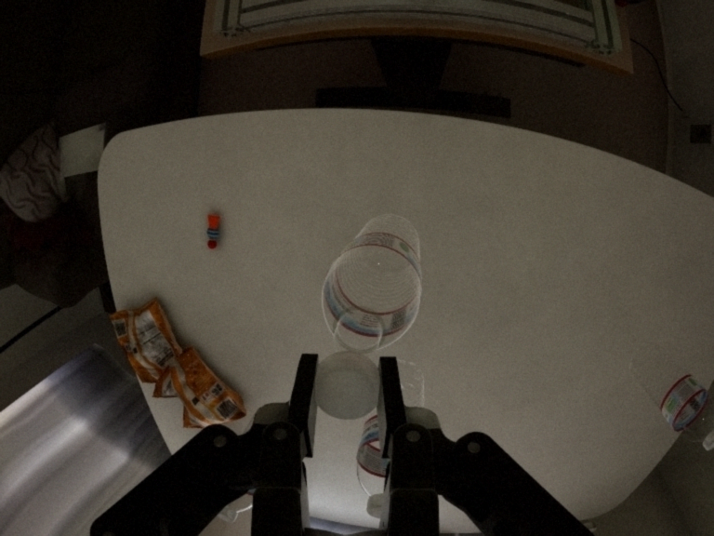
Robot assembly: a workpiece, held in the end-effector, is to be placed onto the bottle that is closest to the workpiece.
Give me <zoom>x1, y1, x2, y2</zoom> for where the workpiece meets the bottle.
<zoom>300, 270, 440, 410</zoom>
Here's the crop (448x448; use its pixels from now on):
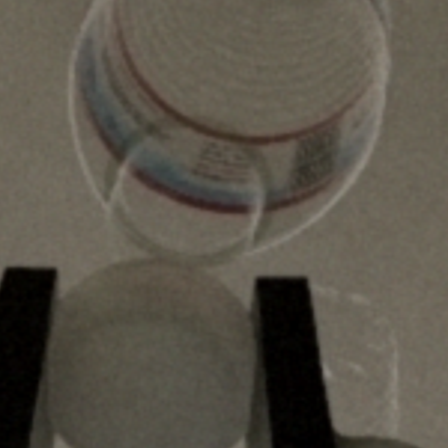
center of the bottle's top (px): [178, 227]
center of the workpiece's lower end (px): [151, 353]
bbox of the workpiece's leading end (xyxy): [44, 256, 257, 440]
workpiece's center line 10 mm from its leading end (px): [150, 388]
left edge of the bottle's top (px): [106, 205]
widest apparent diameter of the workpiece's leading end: 213 px
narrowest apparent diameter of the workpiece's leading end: 184 px
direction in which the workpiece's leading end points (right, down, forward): [-0.03, -0.11, 0.99]

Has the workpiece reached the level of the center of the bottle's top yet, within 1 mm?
no
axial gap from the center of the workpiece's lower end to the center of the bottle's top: 22.9 mm
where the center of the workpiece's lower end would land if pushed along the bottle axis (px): [179, 260]
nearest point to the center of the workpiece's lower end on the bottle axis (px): [149, 318]
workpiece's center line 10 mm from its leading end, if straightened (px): [135, 401]

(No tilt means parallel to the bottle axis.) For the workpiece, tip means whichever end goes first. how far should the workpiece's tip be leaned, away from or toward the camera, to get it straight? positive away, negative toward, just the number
-14.8°

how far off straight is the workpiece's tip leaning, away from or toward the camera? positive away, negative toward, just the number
+14.8°

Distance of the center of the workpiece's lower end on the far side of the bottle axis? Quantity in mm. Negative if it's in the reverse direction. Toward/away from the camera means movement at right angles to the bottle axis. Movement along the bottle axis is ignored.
5.8
